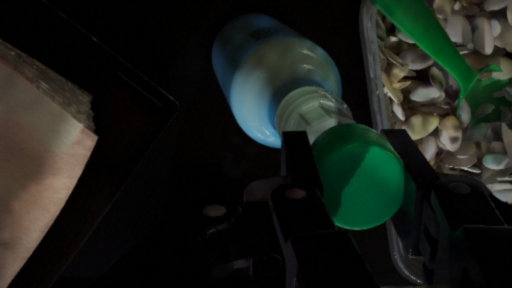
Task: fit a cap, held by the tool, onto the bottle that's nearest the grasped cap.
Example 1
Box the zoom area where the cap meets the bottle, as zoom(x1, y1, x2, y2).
zoom(270, 90, 410, 230)
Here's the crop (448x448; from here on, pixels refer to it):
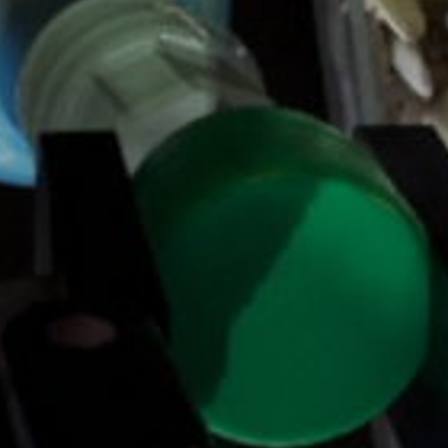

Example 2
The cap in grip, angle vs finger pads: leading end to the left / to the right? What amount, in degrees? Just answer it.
Right, 0.3 degrees

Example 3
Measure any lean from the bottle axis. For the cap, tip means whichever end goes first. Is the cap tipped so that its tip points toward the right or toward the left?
Its tip points toward the right.

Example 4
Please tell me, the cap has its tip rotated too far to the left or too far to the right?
Too far to the right.

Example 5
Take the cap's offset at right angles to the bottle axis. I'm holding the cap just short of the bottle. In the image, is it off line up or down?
down

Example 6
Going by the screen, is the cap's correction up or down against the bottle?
The correction is up on the screen.
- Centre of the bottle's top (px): (197, 179)
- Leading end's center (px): (248, 238)
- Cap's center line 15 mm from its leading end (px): (282, 296)
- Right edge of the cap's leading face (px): (386, 236)
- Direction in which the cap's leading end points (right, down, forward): [-0.03, -0.29, 0.96]
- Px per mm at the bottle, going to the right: 10.0
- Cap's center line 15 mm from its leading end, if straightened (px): (305, 302)
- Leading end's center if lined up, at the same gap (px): (237, 225)
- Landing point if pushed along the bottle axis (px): (208, 191)
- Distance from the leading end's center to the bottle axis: 2 mm
